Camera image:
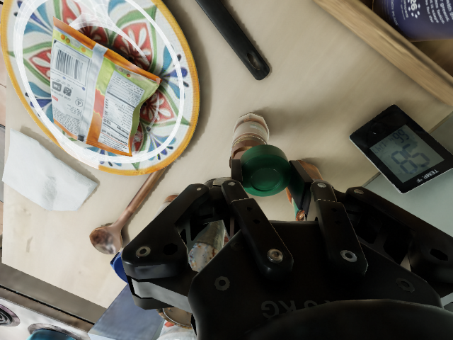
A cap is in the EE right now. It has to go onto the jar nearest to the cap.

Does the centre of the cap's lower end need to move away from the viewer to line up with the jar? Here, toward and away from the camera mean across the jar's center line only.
yes
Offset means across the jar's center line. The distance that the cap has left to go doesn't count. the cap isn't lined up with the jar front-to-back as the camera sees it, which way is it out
forward, toward the camera
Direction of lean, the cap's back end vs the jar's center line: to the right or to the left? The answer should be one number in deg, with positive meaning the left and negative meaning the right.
-5.9
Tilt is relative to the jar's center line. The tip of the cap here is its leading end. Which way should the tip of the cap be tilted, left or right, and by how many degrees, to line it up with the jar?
Right, 5.9 degrees
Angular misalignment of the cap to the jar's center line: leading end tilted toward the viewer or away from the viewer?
toward
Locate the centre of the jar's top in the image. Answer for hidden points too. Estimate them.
(247, 164)
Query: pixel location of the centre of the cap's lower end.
(262, 165)
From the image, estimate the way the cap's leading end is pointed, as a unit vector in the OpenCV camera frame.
[0.02, -0.60, 0.80]
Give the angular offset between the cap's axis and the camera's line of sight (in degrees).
36.4 degrees
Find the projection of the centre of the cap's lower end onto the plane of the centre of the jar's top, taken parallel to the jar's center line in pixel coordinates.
(262, 156)
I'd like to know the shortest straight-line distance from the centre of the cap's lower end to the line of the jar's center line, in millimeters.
15.4 mm
